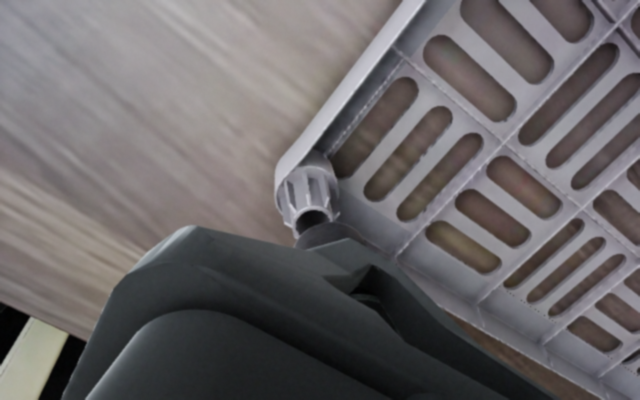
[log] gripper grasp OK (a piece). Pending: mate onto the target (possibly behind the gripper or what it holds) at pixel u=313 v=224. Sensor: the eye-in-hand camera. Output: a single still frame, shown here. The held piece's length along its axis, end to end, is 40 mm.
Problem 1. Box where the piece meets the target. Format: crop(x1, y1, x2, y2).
crop(260, 190, 390, 320)
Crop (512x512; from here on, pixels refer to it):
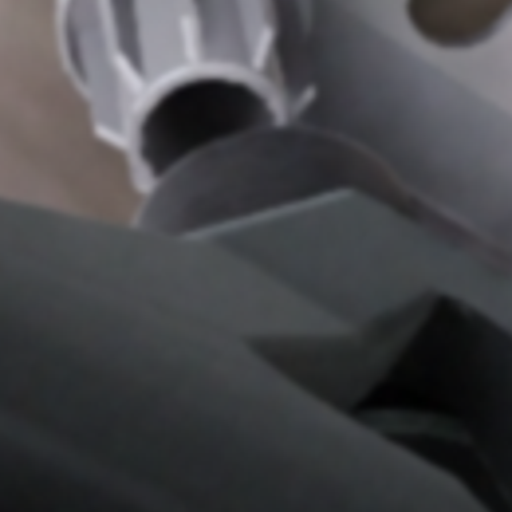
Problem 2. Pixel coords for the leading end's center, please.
[271, 247]
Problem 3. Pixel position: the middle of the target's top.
[211, 137]
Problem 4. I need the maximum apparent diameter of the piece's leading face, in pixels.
292
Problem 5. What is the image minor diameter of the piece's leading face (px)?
249
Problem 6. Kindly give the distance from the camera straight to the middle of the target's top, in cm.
14.6 cm
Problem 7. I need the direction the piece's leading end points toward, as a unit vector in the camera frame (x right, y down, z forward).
[-0.11, -0.41, 0.91]
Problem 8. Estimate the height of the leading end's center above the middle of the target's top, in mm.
15
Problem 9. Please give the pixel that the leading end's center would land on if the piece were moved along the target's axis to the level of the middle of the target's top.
[246, 142]
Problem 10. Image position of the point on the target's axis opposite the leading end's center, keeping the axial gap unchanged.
[233, 242]
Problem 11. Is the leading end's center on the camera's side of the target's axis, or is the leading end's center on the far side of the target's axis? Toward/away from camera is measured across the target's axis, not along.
Far side
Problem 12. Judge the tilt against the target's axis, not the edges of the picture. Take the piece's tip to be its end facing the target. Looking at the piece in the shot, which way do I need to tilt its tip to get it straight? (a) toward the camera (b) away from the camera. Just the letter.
a
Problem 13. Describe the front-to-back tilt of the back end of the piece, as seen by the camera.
Leaning toward the camera
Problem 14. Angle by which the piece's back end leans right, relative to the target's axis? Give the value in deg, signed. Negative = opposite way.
0
